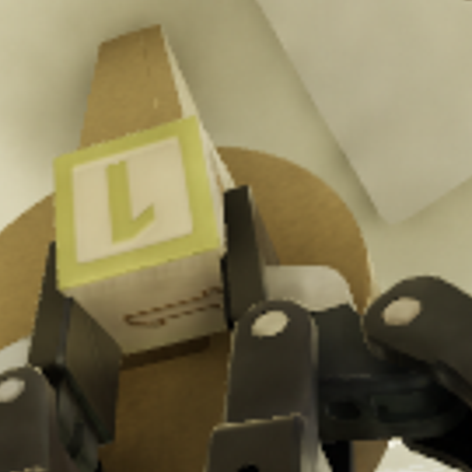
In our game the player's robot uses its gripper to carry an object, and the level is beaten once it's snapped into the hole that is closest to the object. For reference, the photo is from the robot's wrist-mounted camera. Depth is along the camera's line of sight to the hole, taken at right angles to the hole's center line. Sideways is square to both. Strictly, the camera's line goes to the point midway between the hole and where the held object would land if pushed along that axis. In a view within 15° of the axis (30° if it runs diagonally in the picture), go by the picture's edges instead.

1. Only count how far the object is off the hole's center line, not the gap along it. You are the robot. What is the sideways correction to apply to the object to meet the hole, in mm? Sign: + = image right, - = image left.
-12.7 mm
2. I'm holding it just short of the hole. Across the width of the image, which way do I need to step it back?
To the left.
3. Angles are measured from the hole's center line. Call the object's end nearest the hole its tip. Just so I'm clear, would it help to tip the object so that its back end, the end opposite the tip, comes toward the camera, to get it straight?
No
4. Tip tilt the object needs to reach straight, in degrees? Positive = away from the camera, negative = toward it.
-11°
